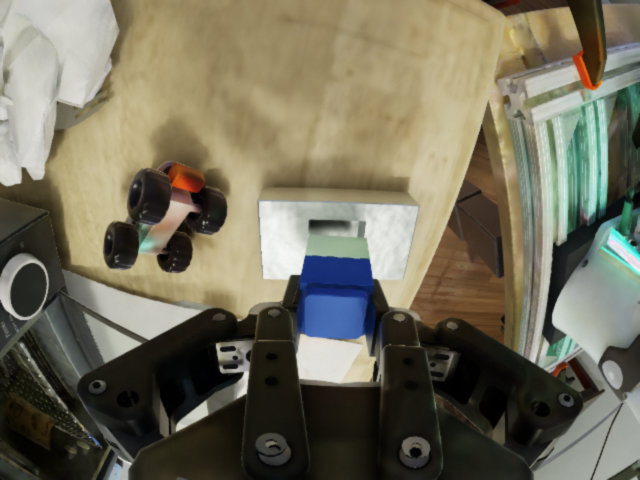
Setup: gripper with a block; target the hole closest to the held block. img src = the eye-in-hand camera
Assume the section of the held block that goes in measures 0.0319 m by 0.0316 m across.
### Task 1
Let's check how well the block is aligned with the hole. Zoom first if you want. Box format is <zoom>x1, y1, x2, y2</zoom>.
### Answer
<zoom>290, 180, 440, 330</zoom>
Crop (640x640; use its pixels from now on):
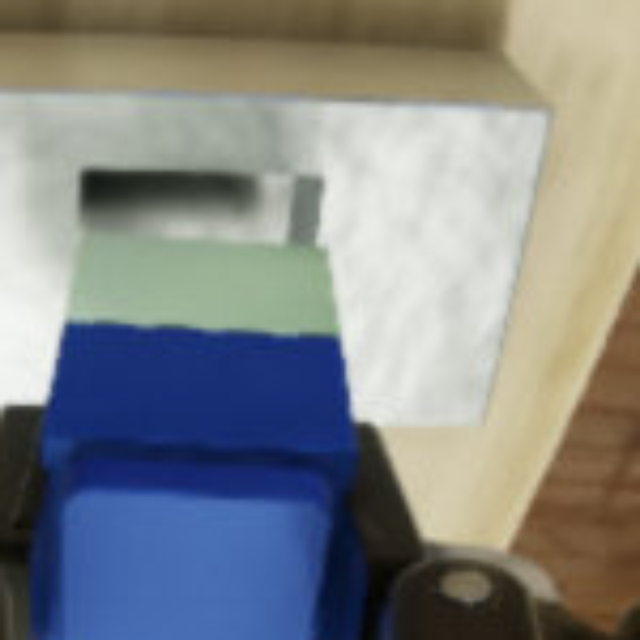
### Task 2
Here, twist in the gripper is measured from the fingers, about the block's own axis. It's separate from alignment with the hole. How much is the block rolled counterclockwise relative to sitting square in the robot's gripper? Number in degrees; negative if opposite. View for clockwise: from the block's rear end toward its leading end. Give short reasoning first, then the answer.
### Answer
Across its leading end, its midline runs from (78, 336) to (315, 348)
Square in the fingers, that would run from (78, 336) to (315, 348)
So it's rolled about 0°
=> 0
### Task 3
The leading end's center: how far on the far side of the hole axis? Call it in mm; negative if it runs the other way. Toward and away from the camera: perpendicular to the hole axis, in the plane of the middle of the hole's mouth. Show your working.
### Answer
Leading end at (197, 342), hole at (195, 279)
Gap along the axis ≈ 11.3 mm
Pushed straight in, it lands at (189, 298)
Its miss has a component of 17.6 px away from the camera
Scale that way ≈ 6.14 px/mm
Offset = 17.6 / 6.14 = 2.9 mm
=> 2.9
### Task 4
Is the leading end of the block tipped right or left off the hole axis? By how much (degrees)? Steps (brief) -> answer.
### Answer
Leading end at (197, 342)
30 mm back along its center line: (196, 491)
If it were straight, that would be at (222, 488)
The difference has a component of 26.7 px left
At about 8.95 px/mm, that's 26.7 / 8.95 = 3.0 mm
Its rear end leans asin(3.0 / 30) = 6° that way, so its leading end points right
=> right, 6 deg
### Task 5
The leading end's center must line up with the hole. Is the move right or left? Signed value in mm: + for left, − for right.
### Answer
-1.3
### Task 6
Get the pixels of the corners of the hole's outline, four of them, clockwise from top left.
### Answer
(79, 168), (326, 174), (298, 378), (73, 376)
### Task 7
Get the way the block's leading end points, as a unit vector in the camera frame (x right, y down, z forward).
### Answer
[0.05, -0.50, 0.87]
